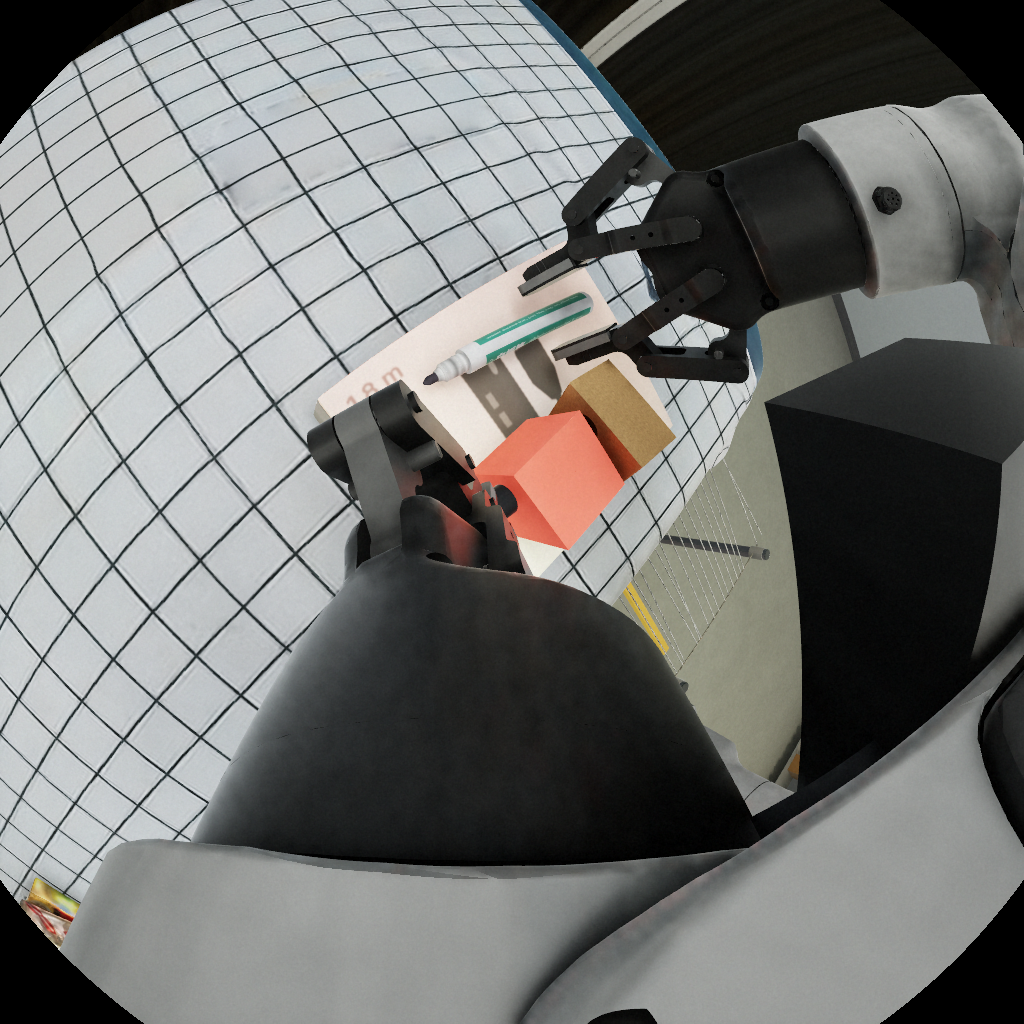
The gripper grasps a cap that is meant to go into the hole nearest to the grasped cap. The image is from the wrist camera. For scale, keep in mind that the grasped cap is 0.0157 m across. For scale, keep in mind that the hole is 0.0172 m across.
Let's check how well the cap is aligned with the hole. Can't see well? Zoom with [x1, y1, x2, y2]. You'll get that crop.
[480, 380, 650, 550]
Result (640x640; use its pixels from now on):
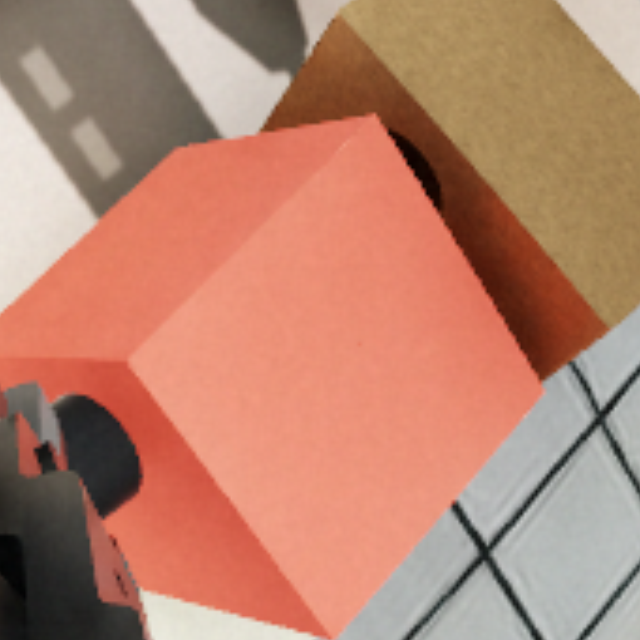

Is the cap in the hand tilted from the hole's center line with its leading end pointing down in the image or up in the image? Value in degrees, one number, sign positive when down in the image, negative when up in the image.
1

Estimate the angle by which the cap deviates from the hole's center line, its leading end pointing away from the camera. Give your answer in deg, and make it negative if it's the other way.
9

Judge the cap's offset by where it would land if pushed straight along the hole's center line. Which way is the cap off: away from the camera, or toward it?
toward

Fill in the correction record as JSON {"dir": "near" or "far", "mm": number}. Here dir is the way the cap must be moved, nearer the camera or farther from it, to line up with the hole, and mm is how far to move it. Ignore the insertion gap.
{"dir": "far", "mm": 1.6}
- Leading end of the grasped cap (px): (98, 446)
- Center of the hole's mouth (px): (396, 179)
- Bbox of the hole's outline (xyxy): [352, 126, 442, 231]
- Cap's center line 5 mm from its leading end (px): (70, 466)
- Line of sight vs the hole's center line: 54°
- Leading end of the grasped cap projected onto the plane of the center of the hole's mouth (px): (423, 205)
